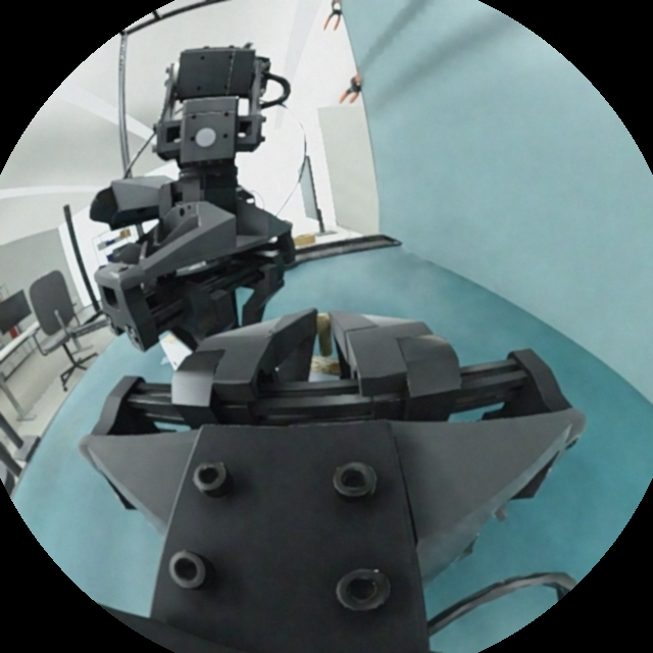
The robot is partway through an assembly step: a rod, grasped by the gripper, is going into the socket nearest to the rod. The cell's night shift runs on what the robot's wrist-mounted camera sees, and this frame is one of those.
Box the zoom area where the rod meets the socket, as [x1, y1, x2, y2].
[280, 280, 390, 390]
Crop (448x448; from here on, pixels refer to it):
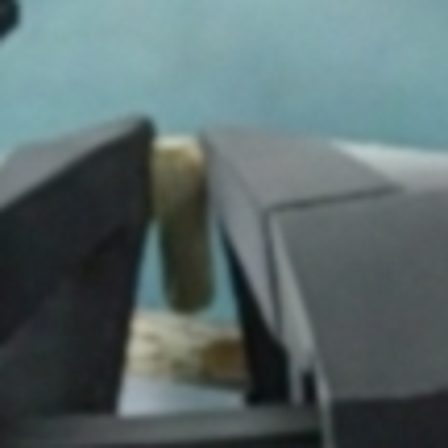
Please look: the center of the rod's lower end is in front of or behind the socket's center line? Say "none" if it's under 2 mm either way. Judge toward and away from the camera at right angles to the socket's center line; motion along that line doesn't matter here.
Behind
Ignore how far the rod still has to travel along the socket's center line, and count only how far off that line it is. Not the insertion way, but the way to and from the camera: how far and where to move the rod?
3.1 mm closer to the camera
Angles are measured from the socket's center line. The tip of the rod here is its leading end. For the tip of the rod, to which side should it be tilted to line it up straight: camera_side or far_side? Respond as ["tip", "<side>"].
["tip", "far_side"]
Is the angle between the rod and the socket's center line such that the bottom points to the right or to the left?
Left
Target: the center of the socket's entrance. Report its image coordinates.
(225, 355)
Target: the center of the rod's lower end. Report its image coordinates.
(191, 309)
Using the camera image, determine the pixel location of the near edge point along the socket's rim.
(228, 372)
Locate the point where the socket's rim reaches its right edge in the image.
(252, 350)
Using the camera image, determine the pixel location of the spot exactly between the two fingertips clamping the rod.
(176, 145)
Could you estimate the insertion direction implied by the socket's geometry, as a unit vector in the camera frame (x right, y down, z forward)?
[0.15, 0.86, 0.48]
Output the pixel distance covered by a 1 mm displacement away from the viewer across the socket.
4.2
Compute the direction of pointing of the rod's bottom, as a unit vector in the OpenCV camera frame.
[0.09, 0.98, 0.20]
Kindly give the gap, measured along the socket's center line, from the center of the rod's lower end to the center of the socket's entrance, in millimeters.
7.1 mm
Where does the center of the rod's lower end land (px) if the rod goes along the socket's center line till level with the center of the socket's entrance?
(198, 346)
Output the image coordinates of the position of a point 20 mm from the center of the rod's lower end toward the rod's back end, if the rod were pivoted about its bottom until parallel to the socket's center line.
(169, 190)
